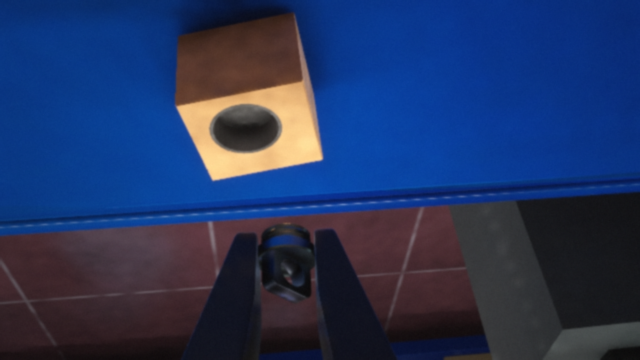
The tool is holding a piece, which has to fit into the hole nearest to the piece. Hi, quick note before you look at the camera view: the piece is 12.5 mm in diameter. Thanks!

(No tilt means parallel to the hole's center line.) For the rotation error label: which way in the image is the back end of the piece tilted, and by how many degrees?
Left, 3°

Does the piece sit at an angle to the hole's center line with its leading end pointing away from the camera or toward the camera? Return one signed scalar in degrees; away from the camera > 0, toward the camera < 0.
0

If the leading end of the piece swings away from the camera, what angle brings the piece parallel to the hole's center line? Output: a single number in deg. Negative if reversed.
0

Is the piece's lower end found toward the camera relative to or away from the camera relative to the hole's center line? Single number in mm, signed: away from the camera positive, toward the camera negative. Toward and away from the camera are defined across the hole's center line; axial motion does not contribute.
-10.5

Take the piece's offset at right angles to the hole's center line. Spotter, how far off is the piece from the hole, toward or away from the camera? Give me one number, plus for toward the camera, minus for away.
+10.5 mm
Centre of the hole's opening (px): [246, 129]
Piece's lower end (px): [285, 235]
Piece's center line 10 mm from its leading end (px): [286, 278]
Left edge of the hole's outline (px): [213, 131]
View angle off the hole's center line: 47°
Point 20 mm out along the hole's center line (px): [249, 191]
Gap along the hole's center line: 40.2 mm
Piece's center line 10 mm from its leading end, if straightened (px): [289, 278]
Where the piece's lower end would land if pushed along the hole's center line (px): [273, 98]
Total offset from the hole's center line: 12.8 mm
